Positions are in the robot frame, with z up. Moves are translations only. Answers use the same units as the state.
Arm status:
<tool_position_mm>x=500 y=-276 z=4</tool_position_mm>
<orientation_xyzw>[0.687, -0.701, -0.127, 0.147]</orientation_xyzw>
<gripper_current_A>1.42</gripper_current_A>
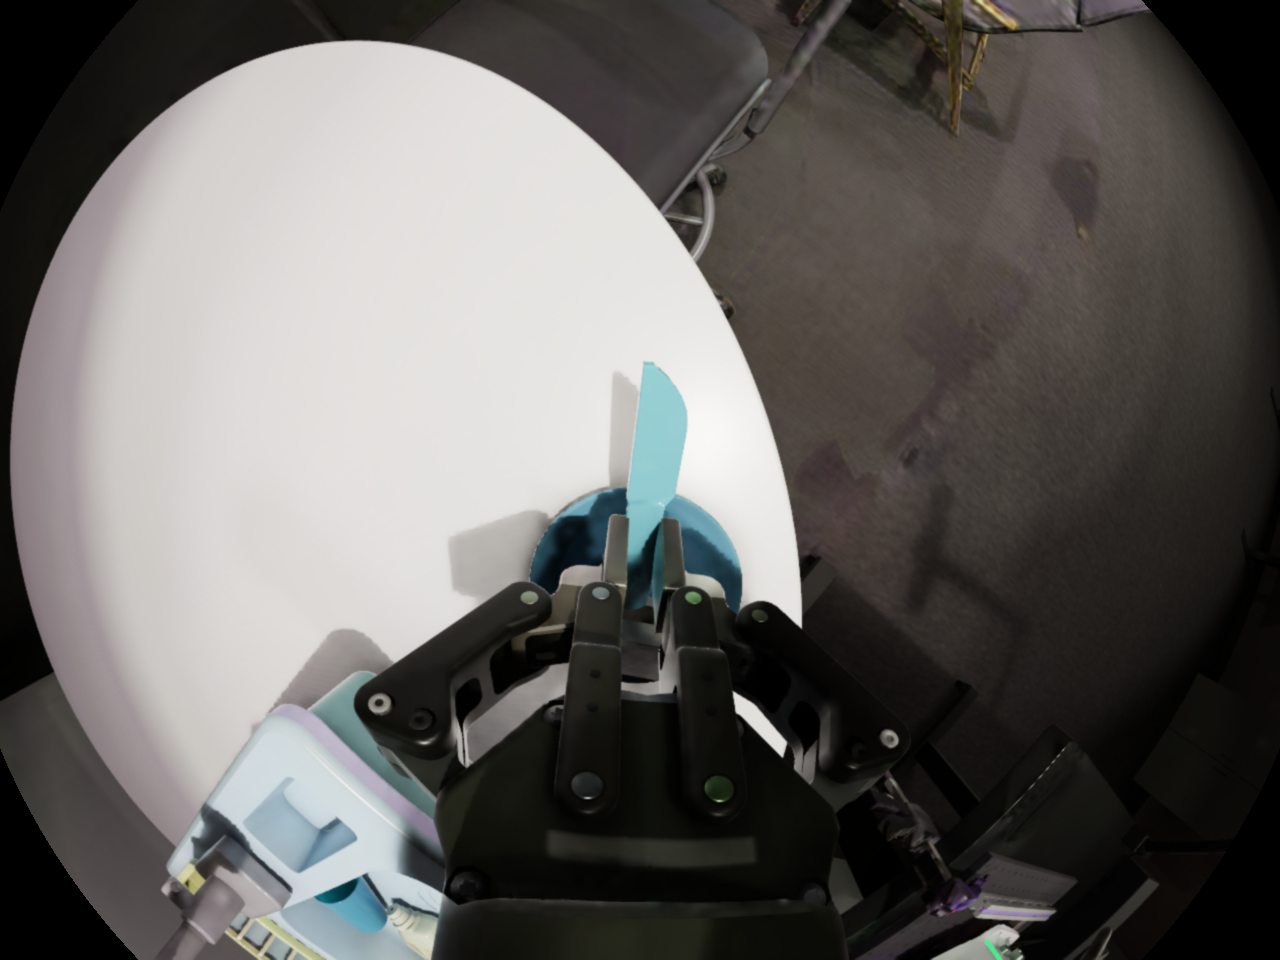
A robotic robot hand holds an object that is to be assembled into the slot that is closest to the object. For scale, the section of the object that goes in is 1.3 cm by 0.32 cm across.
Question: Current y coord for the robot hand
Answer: -276 mm
